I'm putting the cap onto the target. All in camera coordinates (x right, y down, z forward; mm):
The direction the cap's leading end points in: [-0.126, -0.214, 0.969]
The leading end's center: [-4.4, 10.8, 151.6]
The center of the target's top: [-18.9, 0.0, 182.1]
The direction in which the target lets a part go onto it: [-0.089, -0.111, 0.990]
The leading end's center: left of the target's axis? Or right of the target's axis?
right
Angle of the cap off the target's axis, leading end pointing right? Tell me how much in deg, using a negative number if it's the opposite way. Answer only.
-2
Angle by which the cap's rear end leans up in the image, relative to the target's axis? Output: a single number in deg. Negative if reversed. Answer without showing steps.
-6
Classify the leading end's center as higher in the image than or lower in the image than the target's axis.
lower
